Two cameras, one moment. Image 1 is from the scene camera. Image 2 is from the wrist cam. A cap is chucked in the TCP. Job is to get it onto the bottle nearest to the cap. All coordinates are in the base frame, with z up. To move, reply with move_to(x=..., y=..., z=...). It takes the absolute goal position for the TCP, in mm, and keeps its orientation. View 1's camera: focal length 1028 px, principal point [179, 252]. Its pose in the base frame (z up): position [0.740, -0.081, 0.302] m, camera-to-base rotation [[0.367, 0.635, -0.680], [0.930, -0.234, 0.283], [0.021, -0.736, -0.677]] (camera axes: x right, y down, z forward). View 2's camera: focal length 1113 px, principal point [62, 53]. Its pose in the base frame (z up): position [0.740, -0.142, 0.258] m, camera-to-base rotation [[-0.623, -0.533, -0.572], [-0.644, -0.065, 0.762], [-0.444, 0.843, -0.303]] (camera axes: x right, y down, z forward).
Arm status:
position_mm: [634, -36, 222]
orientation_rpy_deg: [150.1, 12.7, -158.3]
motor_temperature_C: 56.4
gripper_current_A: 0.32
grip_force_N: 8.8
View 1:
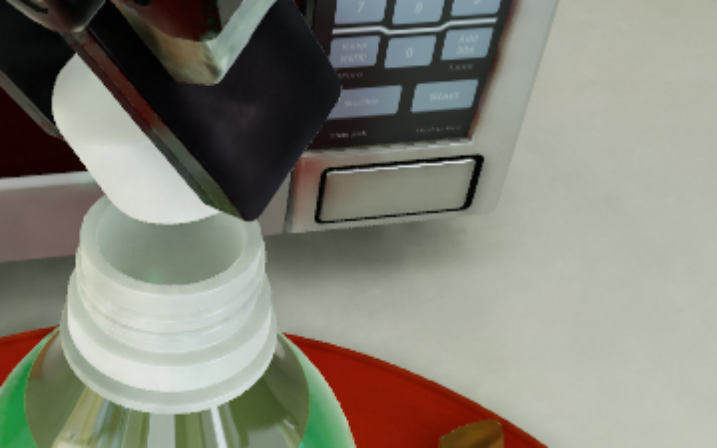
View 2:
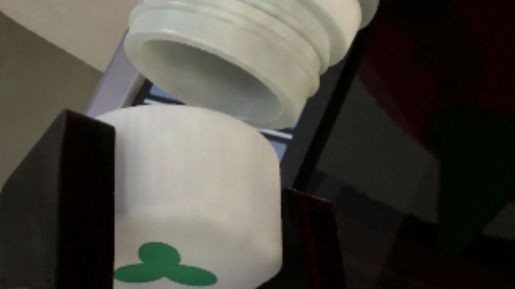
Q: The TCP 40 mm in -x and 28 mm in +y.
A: move_to(x=594, y=-8, z=222)
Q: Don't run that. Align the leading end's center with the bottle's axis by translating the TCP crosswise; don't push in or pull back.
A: move_to(x=640, y=-43, z=222)
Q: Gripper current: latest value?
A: 0.32 A
